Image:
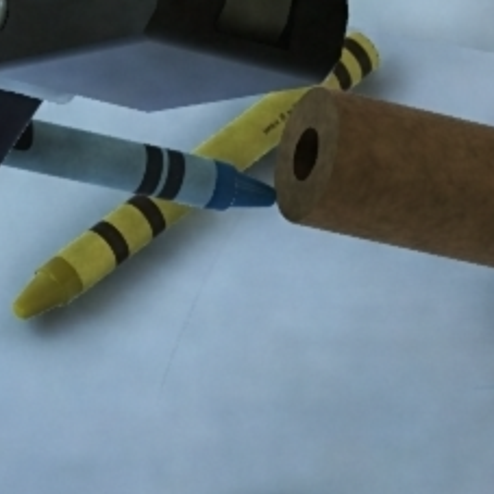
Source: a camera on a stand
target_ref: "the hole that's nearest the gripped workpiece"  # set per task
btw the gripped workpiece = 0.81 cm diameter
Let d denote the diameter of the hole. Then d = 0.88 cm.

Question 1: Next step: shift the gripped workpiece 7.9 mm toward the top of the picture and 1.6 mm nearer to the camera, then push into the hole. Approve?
Yes. It's already straight, so go ahead.
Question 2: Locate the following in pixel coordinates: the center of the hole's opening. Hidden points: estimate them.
x=305, y=154
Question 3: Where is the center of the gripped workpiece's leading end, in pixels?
x=275, y=198
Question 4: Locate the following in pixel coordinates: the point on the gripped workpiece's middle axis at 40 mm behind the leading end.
x=47, y=148
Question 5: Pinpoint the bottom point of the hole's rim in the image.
x=299, y=180
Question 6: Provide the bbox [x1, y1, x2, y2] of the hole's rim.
[293, 127, 318, 181]
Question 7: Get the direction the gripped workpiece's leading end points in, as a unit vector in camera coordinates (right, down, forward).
[0.90, 0.20, 0.40]
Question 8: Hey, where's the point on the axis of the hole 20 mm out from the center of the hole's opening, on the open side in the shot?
x=193, y=128
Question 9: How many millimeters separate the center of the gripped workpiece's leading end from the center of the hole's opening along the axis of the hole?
2.8 mm
